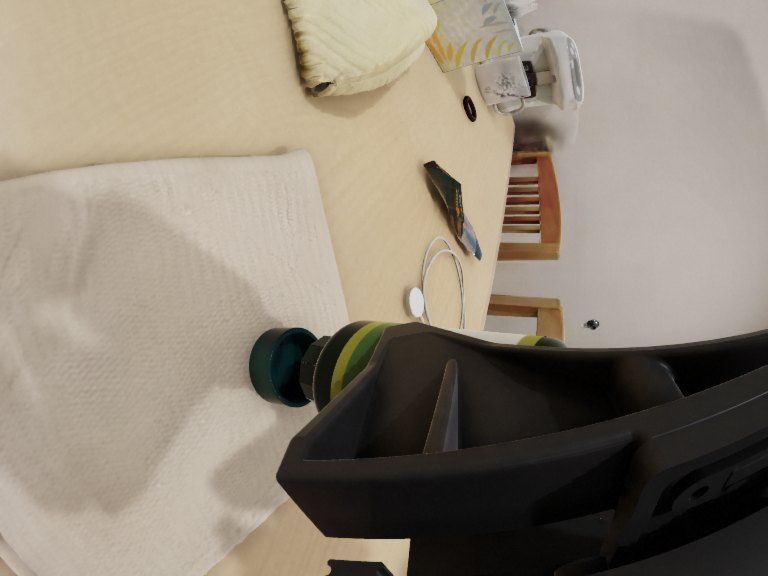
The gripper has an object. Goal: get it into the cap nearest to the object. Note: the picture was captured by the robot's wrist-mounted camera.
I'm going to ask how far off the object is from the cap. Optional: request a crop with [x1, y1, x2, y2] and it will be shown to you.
[230, 300, 370, 440]
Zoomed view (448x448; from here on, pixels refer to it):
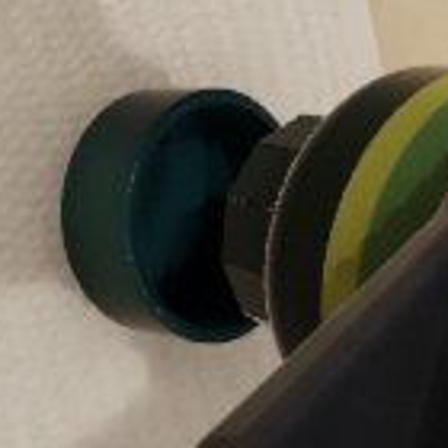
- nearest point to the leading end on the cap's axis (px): (304, 224)
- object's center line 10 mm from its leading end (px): (361, 239)
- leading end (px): (313, 226)
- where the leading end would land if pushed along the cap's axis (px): (232, 219)
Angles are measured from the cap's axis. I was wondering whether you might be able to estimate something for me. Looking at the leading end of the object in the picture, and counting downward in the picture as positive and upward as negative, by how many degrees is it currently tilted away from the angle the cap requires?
-7°
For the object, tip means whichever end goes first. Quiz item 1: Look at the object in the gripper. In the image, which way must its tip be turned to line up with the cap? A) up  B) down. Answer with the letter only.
B
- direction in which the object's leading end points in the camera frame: [-0.76, -0.02, 0.65]
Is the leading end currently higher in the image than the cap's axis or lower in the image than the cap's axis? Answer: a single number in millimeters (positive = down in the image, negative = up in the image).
+0.2
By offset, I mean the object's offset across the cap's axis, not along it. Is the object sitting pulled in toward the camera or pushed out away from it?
Pushed out away from the camera, 2.2 mm.
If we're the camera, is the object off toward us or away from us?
away from us
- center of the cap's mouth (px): (222, 217)
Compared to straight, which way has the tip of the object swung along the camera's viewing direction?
Away from the camera
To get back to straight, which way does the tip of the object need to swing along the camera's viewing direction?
Toward the camera
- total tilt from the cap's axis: 10 deg
